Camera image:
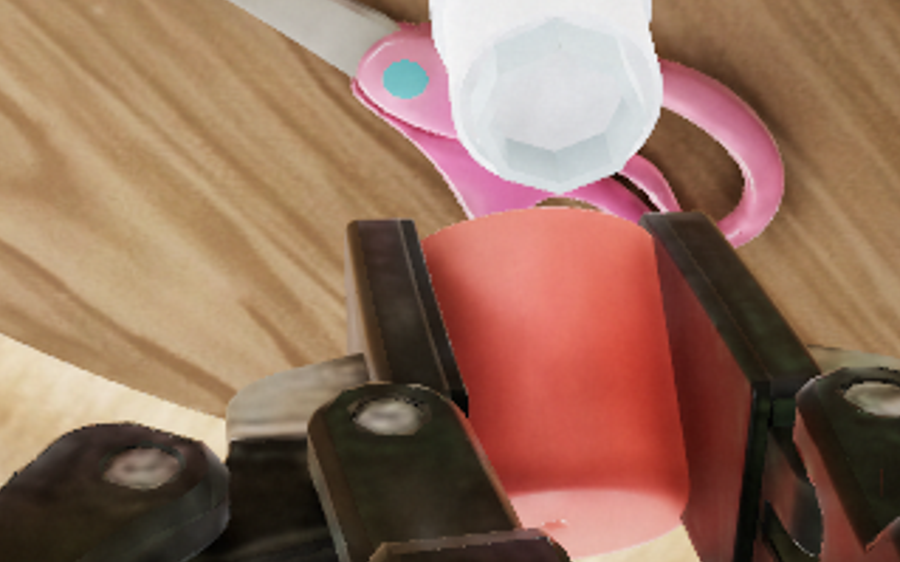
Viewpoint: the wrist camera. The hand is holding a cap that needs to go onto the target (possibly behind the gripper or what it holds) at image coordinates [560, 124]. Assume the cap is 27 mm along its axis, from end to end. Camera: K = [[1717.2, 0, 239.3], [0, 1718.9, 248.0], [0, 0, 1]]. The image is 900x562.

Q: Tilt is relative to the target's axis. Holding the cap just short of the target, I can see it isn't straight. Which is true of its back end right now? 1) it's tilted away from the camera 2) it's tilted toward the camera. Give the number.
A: 1
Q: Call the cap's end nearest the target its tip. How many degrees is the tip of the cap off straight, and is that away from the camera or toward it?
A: 26°, toward the camera
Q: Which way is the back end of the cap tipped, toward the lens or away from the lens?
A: Away from the lens
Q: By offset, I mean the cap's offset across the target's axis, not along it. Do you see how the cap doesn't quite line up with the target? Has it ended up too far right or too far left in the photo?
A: It's ended up too far left.
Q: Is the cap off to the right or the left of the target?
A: It's off to the left.
